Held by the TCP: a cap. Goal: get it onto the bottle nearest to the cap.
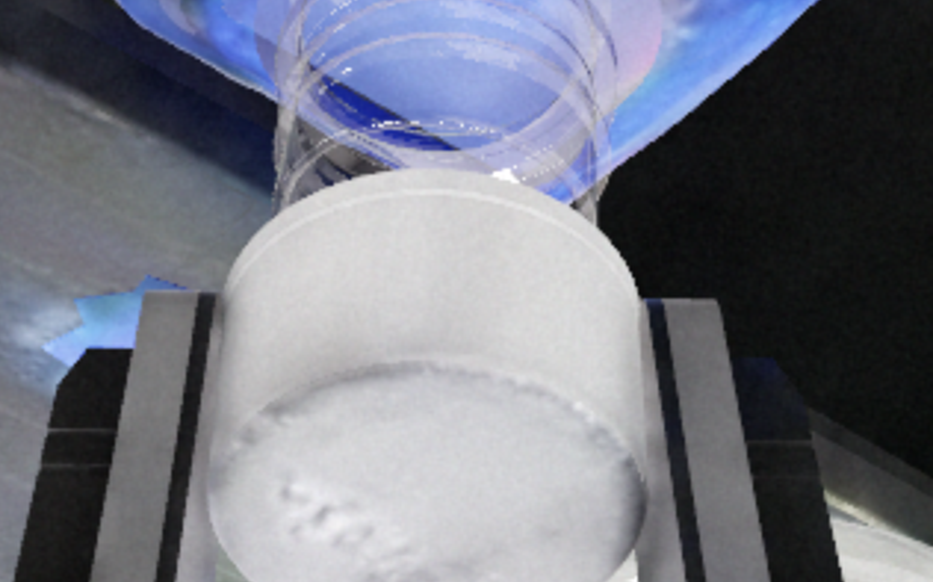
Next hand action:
Swing the cap's back end 6° further from the camera, pivoting on its leading end. Shift the cap 3.8 mm further from the camera. Then slide it straight on.

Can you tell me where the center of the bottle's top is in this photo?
[433, 235]

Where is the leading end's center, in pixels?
[430, 329]

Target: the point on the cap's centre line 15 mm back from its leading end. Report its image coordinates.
[427, 444]

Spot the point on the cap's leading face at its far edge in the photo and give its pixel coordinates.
[423, 468]

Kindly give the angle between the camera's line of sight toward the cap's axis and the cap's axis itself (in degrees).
44

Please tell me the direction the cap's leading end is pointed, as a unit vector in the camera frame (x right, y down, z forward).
[0.02, -0.69, 0.72]

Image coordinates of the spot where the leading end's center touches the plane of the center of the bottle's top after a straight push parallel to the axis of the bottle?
[436, 210]

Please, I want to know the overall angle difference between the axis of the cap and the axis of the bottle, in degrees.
6
